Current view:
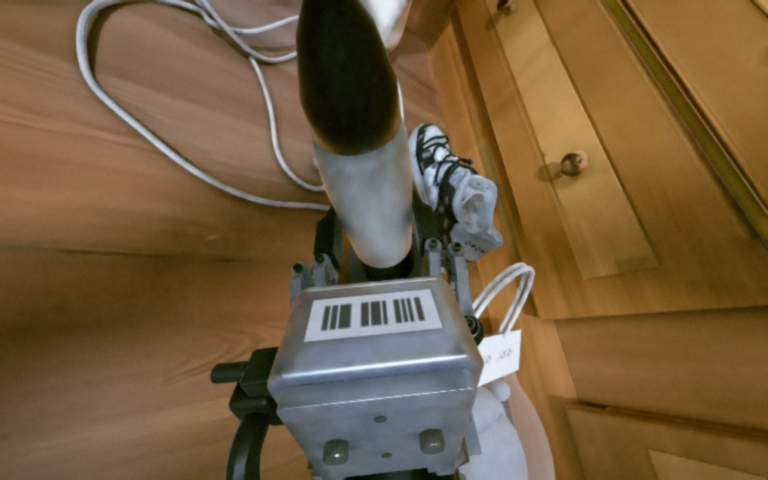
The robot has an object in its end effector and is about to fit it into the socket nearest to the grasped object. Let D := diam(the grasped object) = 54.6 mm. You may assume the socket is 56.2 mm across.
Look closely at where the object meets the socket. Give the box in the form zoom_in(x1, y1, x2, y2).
zoom_in(200, 10, 530, 340)
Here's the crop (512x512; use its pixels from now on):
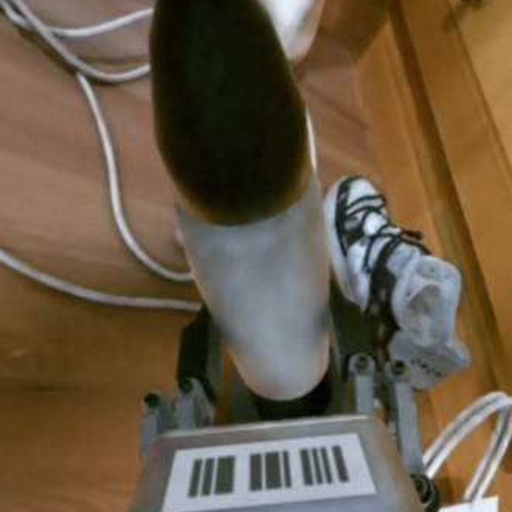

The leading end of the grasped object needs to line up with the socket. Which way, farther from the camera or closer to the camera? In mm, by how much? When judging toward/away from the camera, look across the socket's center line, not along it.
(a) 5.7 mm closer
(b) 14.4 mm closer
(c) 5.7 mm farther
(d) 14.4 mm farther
a

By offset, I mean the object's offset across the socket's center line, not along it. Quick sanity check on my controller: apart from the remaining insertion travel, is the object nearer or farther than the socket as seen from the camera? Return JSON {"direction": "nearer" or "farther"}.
{"direction": "farther"}

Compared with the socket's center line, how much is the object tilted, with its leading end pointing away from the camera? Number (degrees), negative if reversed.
1

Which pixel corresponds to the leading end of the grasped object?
[283, 360]

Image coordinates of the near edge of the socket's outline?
[299, 427]

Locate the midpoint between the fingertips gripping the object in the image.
[269, 279]

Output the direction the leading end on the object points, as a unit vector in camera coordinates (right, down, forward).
[0.10, 0.46, 0.88]

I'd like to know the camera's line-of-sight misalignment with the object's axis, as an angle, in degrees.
28

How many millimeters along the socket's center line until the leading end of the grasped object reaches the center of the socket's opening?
Hard to tell at this size: about 18 to 44 mm. A closer look would settle it.
